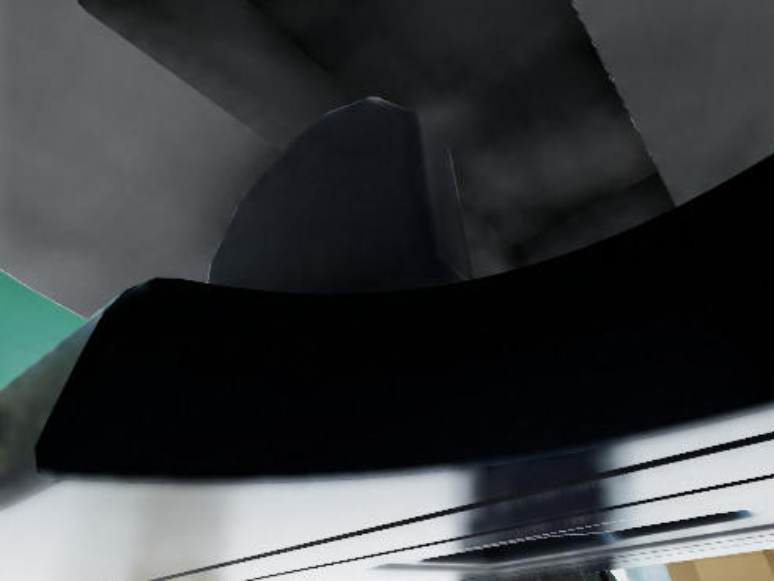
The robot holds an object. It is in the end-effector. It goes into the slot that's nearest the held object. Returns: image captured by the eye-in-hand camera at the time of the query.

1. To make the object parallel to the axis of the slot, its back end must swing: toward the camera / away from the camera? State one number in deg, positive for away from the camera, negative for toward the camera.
1
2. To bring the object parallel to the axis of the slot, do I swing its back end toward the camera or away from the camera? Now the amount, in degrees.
Away, 1°
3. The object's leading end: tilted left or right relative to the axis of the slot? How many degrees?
Left, 1°
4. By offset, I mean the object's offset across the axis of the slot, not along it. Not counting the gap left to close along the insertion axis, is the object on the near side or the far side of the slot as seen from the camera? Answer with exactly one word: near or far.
far
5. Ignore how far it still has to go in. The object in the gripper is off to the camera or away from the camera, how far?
Away from the camera, 16.0 mm.
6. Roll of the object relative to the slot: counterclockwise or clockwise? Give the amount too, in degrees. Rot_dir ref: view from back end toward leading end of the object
Clockwise, 1°
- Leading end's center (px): [496, 289]
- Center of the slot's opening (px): [497, 177]
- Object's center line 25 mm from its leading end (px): [546, 503]
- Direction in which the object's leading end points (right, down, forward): [-0.08, -0.83, 0.55]
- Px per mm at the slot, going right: 10.5
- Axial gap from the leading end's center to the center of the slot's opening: 2.5 mm
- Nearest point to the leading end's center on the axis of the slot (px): [501, 196]
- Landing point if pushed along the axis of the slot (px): [492, 273]
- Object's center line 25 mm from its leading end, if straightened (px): [544, 504]
